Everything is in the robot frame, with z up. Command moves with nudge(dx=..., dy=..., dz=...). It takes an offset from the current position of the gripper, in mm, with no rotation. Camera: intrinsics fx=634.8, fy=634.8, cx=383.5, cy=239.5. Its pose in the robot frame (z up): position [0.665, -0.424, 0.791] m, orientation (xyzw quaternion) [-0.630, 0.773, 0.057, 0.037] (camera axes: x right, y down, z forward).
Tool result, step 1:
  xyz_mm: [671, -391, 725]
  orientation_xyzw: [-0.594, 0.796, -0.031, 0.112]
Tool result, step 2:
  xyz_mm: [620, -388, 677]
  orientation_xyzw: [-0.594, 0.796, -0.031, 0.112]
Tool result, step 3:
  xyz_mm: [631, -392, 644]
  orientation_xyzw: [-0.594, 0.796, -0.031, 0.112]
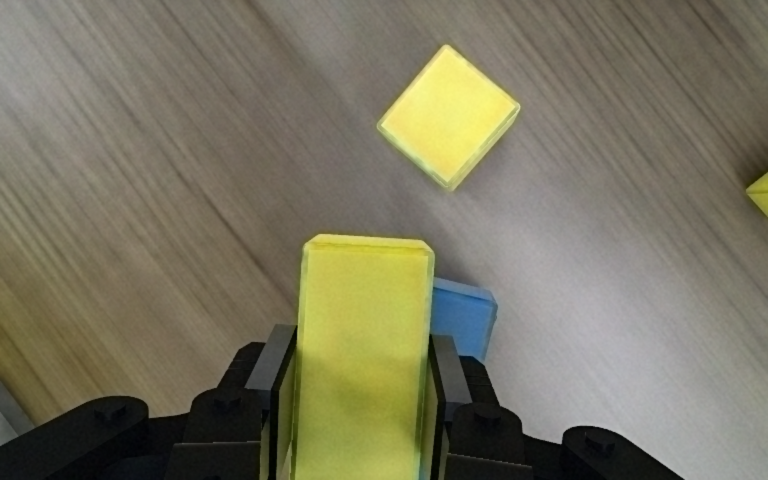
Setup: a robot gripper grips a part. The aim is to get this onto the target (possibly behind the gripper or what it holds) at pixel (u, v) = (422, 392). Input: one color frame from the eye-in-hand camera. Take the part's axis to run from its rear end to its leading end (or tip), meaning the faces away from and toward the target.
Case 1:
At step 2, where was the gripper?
[620, -388, 677]
